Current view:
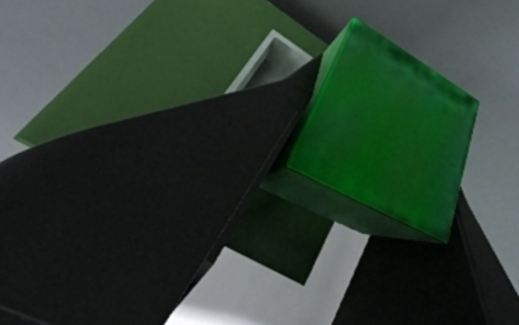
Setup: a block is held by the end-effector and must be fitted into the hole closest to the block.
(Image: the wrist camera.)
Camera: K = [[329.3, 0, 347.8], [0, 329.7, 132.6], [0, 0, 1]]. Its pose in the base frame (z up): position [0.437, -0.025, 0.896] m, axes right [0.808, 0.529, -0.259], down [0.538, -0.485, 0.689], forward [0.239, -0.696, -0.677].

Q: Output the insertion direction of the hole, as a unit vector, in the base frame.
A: [0.00, -0.95, -0.32]
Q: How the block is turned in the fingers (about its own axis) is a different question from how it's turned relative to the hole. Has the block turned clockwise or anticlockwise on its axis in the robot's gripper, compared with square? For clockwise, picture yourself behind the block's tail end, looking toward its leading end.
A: anticlockwise
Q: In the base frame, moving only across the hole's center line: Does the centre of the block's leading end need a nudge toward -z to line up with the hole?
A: yes
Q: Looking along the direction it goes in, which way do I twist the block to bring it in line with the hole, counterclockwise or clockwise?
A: Twist it 6° clockwise.
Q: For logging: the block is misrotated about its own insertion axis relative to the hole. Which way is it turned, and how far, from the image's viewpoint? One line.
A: counterclockwise 6 degrees
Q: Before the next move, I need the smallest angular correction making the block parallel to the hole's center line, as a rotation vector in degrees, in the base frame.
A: [-1, 0, 1]
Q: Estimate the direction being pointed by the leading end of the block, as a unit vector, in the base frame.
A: [-0.02, -0.94, -0.34]
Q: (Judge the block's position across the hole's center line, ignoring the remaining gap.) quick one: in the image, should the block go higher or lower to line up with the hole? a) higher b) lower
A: a
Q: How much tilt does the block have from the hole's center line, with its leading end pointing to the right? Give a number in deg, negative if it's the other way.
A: -1
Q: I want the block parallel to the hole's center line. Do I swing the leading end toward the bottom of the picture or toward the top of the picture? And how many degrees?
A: down, 1 degree
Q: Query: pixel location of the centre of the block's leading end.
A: (332, 155)
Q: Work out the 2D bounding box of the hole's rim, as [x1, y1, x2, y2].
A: [209, 36, 367, 192]
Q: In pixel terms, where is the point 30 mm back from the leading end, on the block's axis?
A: (379, 136)
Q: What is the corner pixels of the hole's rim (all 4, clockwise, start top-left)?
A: (274, 36), (367, 101), (321, 192), (209, 125)
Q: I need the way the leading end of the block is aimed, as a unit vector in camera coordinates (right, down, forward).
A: [-0.43, 0.21, 0.88]
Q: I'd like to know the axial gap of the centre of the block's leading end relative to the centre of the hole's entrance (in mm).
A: 4.2 mm
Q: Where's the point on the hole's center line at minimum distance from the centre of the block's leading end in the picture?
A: (301, 108)
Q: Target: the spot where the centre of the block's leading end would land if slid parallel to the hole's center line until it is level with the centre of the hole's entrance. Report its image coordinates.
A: (327, 157)
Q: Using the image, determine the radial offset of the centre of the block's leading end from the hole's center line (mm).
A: 18.2 mm
